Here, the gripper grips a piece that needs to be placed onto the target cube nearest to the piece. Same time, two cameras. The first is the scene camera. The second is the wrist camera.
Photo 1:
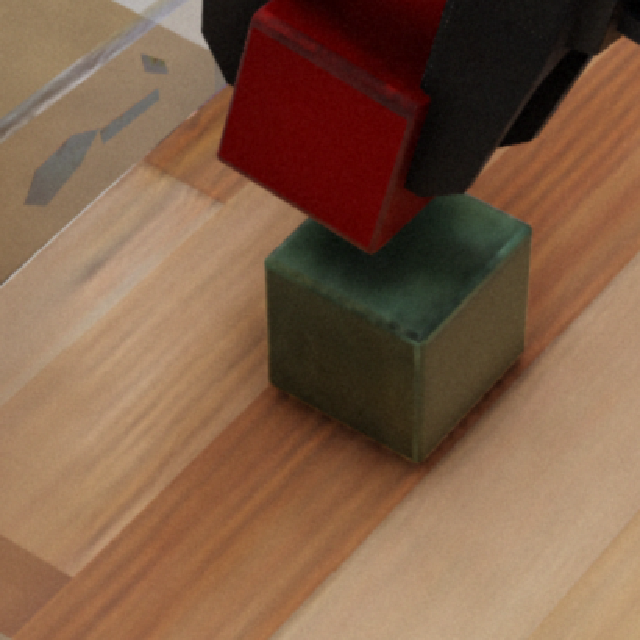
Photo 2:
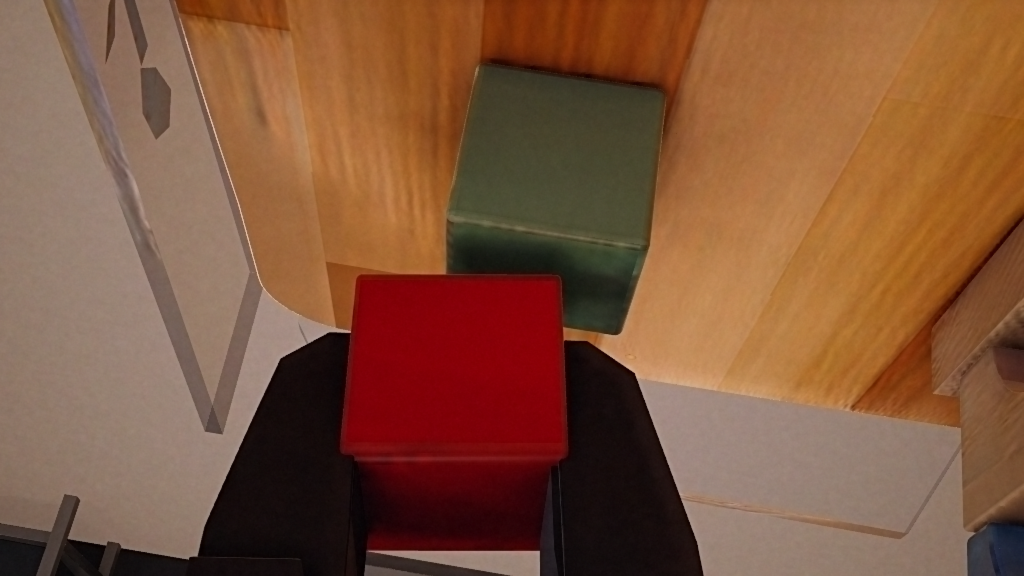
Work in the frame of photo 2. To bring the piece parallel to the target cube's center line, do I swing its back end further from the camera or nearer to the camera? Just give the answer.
Further
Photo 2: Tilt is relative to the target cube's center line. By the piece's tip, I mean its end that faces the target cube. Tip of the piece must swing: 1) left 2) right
2
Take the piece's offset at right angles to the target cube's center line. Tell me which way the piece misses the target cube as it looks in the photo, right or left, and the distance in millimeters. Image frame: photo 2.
Left, 10.4 millimeters
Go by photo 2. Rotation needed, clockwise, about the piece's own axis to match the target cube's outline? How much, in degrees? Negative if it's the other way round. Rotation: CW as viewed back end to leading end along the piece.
2
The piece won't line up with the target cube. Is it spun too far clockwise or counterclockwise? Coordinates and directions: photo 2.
It's spun 2° too far counterclockwise.
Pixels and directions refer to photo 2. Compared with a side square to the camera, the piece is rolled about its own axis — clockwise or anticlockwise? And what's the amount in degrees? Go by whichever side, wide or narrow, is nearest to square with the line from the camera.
2 degrees anticlockwise
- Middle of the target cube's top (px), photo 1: x=399, y=241
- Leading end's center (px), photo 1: x=345, y=162
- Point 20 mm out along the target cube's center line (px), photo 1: x=401, y=145
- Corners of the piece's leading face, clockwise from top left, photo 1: x=212, y=163, x=322, y=69, x=474, y=162, x=369, y=260
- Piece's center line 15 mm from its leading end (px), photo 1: x=367, y=88
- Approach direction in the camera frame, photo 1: [-0.06, 0.70, 0.71]
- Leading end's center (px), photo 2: x=460, y=330
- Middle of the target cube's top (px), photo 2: x=539, y=282
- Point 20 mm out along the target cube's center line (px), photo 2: x=519, y=402
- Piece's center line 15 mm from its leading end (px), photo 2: x=458, y=418
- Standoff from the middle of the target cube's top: 0.0103 m
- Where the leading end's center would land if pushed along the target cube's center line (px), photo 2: x=472, y=270
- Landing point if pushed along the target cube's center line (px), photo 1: x=345, y=210
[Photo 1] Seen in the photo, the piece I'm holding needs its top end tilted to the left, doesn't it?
Yes
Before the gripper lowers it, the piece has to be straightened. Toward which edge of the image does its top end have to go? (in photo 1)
Left
